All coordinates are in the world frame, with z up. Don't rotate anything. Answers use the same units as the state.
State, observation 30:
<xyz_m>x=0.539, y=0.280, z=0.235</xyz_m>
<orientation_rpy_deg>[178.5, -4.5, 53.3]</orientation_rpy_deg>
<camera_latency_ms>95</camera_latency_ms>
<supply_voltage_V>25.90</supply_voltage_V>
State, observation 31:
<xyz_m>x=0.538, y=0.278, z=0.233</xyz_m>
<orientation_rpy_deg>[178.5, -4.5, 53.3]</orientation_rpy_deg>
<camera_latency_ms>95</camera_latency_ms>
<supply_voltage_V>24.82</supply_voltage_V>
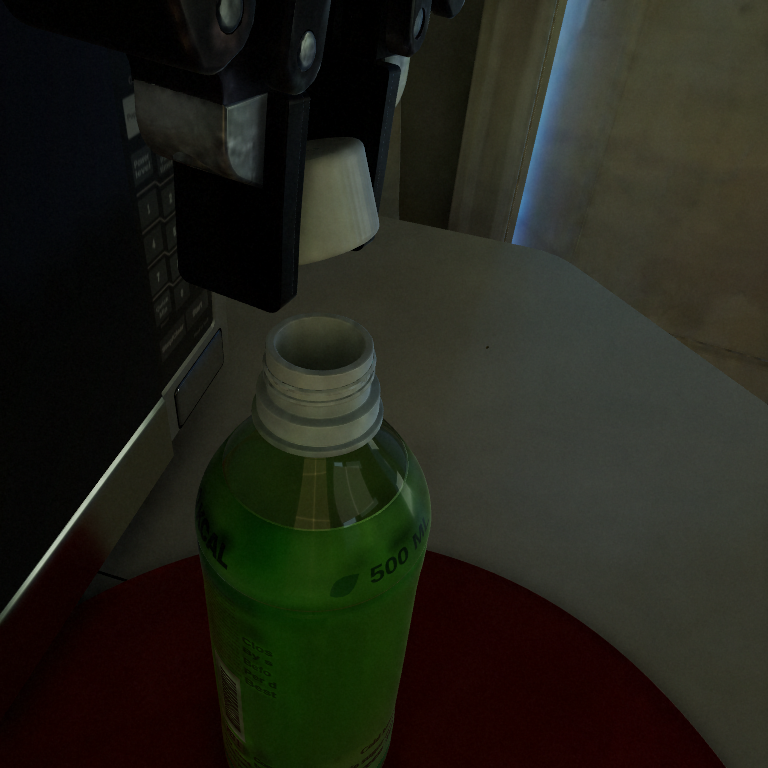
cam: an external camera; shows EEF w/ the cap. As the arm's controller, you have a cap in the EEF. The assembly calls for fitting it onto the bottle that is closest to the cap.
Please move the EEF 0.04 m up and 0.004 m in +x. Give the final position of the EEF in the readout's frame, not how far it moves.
x=0.542, y=0.278, z=0.273
